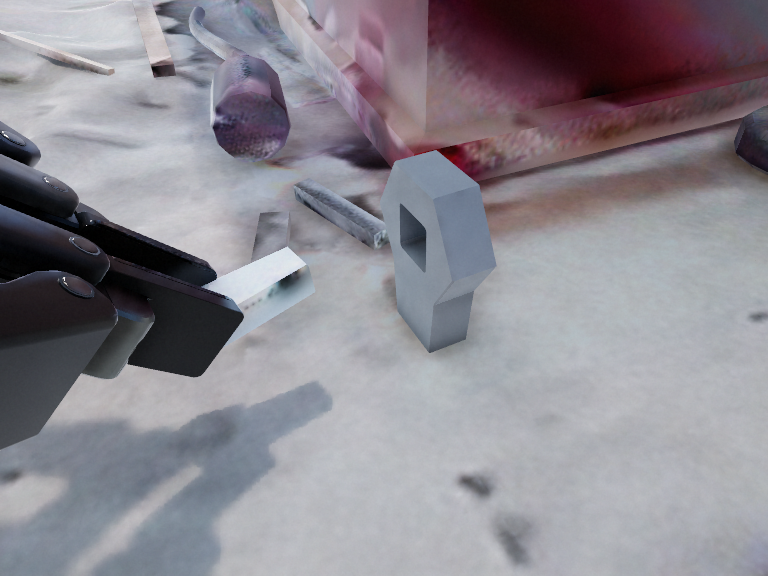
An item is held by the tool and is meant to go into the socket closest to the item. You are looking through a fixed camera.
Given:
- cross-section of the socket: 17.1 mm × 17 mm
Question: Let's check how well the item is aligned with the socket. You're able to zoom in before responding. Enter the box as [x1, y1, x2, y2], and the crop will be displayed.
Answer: [180, 60, 480, 360]
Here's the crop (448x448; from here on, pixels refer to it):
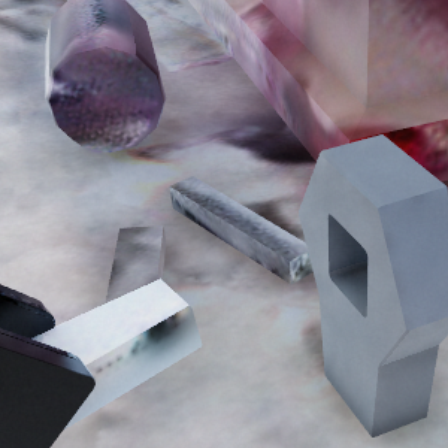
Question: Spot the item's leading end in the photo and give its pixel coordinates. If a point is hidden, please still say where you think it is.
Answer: (184, 311)
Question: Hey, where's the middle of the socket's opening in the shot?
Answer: (347, 265)
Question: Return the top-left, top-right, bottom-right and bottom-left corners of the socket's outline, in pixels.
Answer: (327, 211), (368, 252), (366, 320), (328, 277)
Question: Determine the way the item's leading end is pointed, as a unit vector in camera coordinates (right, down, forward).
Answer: [0.82, -0.47, 0.33]
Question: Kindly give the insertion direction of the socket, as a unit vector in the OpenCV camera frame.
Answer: [0.90, -0.31, 0.32]
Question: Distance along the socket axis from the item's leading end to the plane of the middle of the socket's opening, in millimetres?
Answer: 35.9 mm
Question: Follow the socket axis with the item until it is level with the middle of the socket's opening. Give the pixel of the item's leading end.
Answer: (348, 259)
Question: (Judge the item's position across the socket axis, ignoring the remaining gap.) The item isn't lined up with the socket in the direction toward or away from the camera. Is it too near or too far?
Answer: Too near
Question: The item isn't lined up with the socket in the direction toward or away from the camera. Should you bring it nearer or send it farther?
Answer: Farther
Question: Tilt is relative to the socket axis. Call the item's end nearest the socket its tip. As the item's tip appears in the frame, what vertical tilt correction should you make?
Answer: Tip tilted down
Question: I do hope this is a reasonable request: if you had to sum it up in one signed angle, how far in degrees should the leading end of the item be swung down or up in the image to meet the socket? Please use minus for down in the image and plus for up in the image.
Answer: -10°
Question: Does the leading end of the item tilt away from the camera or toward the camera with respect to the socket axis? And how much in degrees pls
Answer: away, 2 degrees
